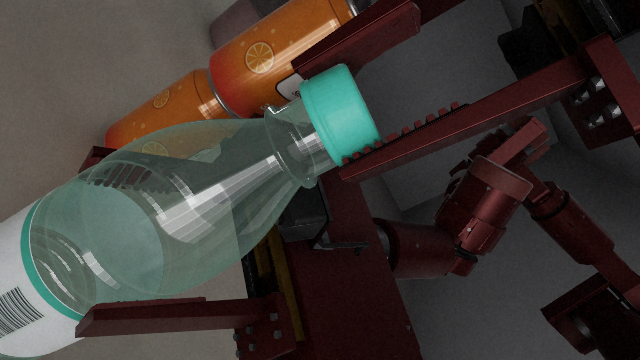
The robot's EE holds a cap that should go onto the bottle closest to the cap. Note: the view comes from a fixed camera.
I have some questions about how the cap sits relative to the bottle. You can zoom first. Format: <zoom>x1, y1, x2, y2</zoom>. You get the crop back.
<zoom>190, 60, 380, 250</zoom>
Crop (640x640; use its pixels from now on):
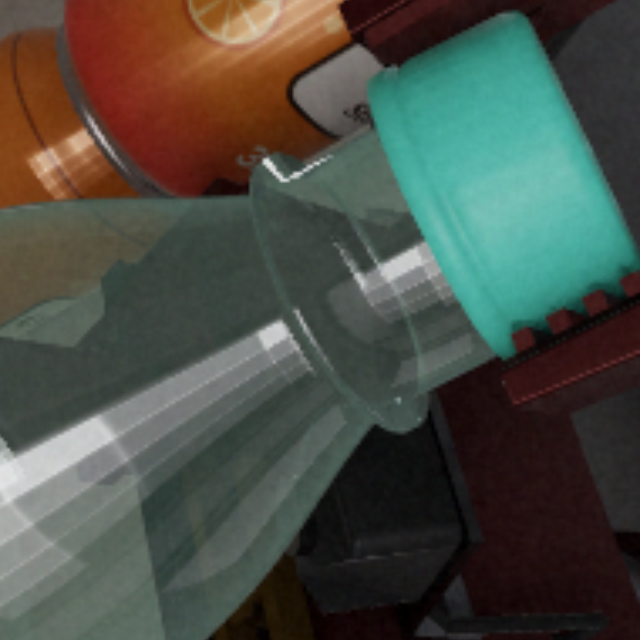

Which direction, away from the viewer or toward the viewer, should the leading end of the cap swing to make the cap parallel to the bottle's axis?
Away

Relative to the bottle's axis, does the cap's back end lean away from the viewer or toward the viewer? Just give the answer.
Away

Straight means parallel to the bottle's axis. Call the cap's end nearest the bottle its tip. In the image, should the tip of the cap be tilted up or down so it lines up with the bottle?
down

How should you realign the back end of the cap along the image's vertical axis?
Tilt it up
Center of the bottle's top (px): [352, 288]
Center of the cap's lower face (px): [442, 220]
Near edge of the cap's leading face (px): [420, 231]
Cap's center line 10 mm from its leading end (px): [526, 177]
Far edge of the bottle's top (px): [389, 267]
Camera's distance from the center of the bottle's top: 14.5 cm
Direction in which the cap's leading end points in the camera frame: [-0.89, 0.42, 0.20]
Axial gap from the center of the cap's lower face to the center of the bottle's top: 12.4 mm
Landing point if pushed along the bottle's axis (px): [345, 273]
